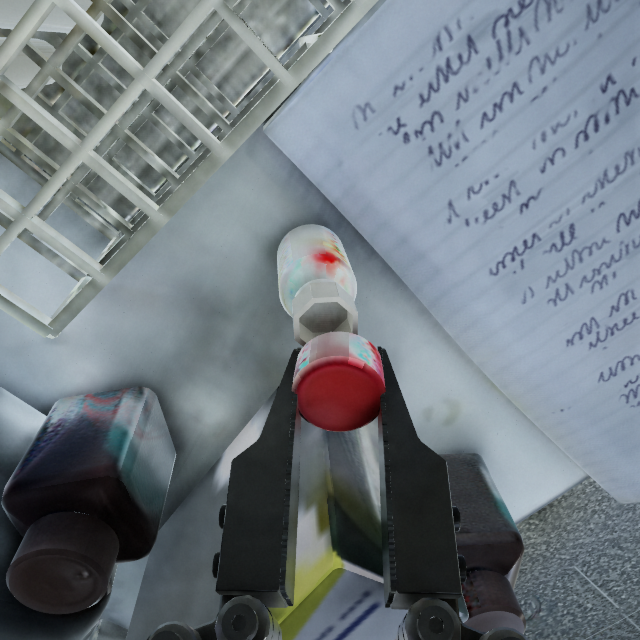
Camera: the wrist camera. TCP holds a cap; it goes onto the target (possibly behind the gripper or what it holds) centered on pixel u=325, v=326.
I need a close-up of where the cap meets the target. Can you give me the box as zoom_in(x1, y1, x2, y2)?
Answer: zoom_in(230, 240, 430, 440)
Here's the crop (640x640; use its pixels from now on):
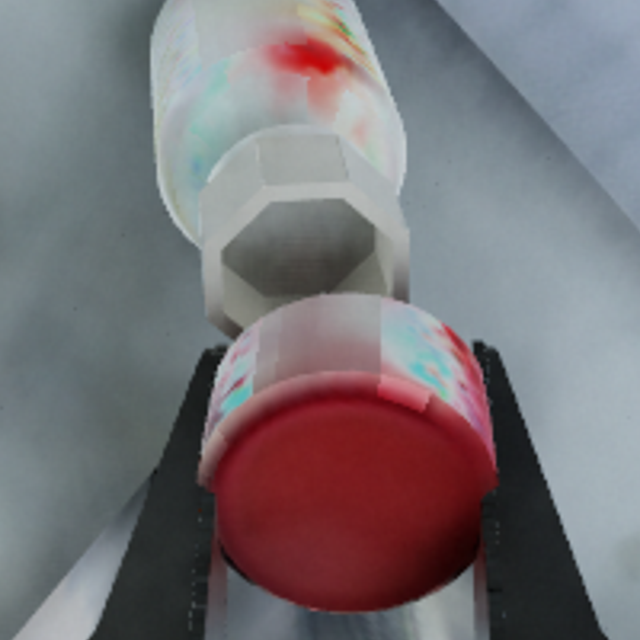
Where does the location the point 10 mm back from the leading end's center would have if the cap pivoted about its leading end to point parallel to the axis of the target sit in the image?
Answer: [366, 478]
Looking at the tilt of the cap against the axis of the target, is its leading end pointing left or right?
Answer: Right
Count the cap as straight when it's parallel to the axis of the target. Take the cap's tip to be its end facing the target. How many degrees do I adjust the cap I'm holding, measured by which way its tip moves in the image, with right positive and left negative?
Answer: -8°
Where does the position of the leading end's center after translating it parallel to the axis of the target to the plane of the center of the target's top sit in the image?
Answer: [343, 380]
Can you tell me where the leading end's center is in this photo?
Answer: [350, 409]
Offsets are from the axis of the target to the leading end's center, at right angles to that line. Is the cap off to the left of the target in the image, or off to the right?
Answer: It's off to the right.
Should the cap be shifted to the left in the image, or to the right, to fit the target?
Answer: It should be shifted to the left.
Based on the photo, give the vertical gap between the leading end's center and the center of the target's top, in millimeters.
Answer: 4.6 mm
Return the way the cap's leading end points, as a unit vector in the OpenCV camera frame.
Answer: [0.05, -0.49, 0.87]
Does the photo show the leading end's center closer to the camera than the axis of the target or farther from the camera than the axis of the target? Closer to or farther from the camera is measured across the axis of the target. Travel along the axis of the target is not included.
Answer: Farther
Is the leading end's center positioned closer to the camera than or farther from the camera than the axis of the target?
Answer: Farther
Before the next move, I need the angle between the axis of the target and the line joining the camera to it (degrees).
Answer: 28°
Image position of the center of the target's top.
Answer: [306, 276]
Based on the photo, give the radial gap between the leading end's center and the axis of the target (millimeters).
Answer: 10.5 mm
